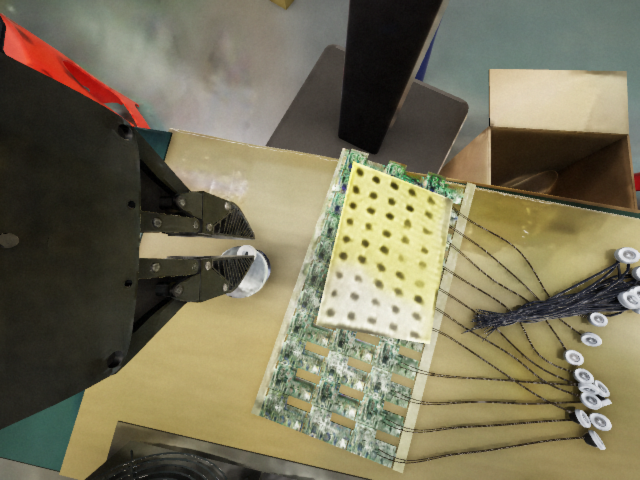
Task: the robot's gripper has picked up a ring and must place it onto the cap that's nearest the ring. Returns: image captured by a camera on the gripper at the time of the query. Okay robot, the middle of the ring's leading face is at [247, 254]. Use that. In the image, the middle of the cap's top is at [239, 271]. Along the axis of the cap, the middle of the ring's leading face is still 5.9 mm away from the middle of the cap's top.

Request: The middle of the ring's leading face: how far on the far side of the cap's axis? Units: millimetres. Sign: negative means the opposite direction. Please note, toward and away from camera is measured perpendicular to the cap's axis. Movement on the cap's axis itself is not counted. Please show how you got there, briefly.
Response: Leading end at [247, 254], cap at [239, 271]
Gap along the axis ≈ 5.9 mm
Pushed straight on, it lands at [250, 255]
Its miss has a component of 7.8 px towards the camera
Scale that way ≈ 1.1 px/mm
Offset = 7.8 / 1.1 = 7.1 mm
Answer: -7.1
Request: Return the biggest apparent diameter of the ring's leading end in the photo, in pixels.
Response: 18 px
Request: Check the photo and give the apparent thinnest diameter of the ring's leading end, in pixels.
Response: 16 px
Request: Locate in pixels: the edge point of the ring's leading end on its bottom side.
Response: [246, 263]
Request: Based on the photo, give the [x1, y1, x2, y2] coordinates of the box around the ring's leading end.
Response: [239, 245, 256, 263]
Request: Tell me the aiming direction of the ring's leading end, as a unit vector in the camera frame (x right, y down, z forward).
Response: [0.19, 0.17, 0.97]
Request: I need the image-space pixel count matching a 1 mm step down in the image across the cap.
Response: 1.1
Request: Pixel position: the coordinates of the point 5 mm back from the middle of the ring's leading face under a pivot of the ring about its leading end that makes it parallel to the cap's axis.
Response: [245, 254]
